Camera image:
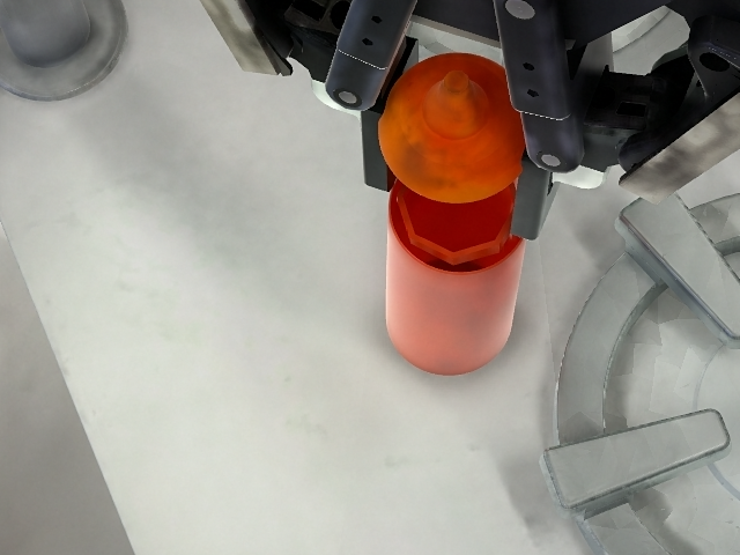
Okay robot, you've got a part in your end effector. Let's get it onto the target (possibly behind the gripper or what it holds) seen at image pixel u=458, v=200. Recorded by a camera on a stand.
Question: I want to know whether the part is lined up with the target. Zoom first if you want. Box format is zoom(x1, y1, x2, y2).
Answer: zoom(290, 30, 580, 320)
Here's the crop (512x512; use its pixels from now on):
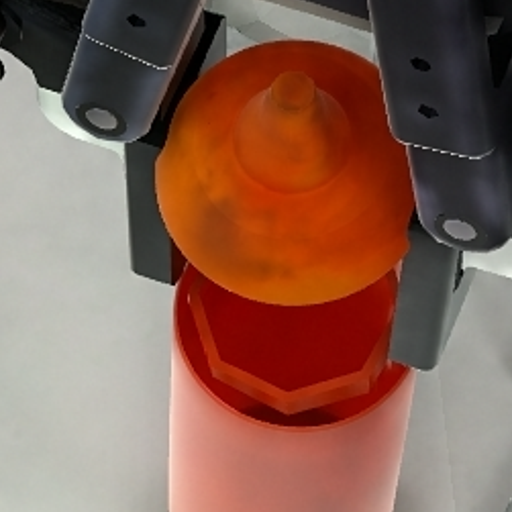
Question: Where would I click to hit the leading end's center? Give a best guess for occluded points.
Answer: (295, 175)
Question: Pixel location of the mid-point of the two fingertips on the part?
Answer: (304, 262)
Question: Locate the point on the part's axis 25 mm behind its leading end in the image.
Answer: (284, 99)
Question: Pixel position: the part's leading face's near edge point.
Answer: (304, 306)
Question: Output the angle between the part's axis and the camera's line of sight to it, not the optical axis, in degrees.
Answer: 21°
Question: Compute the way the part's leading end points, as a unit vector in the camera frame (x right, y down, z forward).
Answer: [0.09, 0.29, 0.95]
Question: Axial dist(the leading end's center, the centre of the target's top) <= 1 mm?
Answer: no
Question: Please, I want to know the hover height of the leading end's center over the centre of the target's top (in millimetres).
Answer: 32.8 mm
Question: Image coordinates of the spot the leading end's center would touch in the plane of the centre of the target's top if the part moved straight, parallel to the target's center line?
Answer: (302, 278)
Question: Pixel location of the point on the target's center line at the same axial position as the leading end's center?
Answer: (289, 197)
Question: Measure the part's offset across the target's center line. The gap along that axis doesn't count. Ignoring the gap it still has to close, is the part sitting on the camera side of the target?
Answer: No
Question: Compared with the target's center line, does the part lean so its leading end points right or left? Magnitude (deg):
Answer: right, 1°
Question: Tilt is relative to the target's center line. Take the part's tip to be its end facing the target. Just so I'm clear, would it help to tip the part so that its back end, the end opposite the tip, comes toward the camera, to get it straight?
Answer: No
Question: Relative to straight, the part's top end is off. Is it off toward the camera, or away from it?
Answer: toward
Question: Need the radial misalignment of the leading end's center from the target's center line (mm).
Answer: 3.2 mm
